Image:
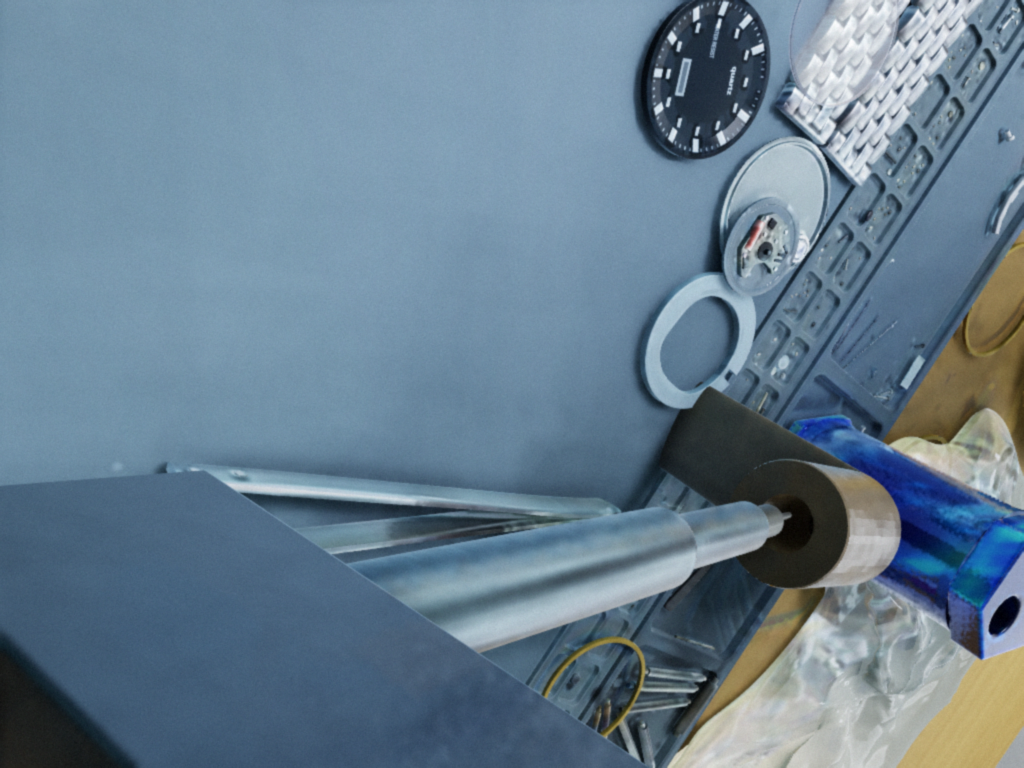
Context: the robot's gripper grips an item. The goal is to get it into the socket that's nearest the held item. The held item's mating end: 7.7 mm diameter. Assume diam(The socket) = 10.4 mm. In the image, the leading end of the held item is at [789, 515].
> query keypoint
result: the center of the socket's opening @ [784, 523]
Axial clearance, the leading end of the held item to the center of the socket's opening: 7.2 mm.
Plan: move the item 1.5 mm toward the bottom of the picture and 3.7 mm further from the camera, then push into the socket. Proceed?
No. Tilt the item's rear end 7° toward the top of the picture, pivoting on its leading end. Then make that move, and push it straight in.

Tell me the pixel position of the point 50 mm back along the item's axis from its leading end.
[647, 551]

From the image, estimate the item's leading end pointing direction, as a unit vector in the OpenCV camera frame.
[0.59, 0.01, 0.81]

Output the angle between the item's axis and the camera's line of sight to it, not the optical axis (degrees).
22°

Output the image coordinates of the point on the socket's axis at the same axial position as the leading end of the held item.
[768, 522]

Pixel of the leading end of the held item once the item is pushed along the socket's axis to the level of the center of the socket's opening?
[805, 516]
